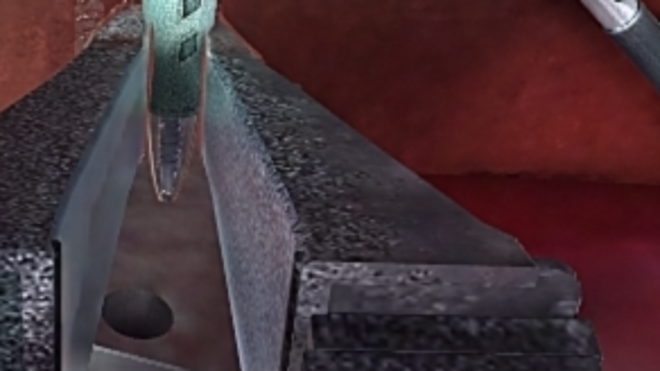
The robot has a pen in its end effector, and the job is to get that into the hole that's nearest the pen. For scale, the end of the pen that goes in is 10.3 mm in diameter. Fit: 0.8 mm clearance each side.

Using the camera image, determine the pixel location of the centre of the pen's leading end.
(166, 198)
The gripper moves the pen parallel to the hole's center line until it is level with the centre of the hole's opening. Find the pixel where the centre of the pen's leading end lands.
(140, 303)
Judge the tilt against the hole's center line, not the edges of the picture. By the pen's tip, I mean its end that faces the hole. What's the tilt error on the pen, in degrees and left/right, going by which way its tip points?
9° right
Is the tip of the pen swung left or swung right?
It's swung right.
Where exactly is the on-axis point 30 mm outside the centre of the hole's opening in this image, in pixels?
(176, 156)
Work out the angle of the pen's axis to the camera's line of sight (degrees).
57
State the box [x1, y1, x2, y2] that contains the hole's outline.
[100, 288, 173, 339]
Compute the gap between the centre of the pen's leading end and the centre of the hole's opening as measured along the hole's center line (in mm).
20.5
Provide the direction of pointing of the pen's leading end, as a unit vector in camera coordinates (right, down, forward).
[-0.08, 0.94, 0.34]
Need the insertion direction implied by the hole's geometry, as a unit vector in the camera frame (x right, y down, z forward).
[-0.23, 0.91, 0.35]
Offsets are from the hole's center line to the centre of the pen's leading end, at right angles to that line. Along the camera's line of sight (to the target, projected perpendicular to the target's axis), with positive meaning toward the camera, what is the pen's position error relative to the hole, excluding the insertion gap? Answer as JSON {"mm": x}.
{"mm": -2.6}
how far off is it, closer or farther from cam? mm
farther, 2.6 mm
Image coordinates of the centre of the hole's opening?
(137, 313)
